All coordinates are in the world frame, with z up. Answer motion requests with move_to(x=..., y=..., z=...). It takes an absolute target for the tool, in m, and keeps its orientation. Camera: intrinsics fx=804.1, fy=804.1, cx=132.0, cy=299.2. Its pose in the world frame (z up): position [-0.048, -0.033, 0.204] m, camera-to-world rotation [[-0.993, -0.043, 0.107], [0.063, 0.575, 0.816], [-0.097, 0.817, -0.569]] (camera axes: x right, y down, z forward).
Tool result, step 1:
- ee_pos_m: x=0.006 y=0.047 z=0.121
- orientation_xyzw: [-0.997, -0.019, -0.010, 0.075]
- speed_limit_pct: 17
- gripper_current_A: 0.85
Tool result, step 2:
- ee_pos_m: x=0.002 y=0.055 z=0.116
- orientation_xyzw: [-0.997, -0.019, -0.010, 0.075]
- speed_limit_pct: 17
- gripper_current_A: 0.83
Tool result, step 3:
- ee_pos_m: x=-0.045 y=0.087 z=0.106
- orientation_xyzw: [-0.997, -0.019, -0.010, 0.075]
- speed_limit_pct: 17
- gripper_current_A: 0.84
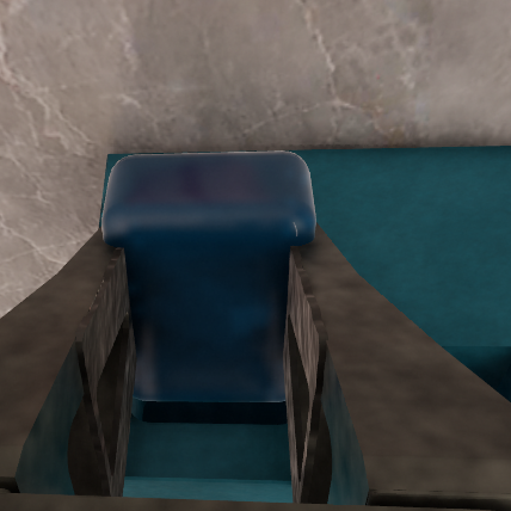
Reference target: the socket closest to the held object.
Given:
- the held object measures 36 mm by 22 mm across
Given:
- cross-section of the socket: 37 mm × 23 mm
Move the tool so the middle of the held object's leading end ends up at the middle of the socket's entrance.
move_to(x=-0.046, y=0.092, z=0.104)

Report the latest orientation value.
[-0.997, -0.019, -0.010, 0.075]

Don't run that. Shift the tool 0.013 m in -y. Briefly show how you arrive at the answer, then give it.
Now at x=-0.045 y=0.087 z=0.106
Move by x=0.000 y=-0.013 z=0.000
x: -0.045 + 0.000 = -0.045
y: 0.087 - 0.013 = 0.074
z: 0.106 + 0.000 = 0.106
Answer: move_to(x=-0.045, y=0.074, z=0.106)
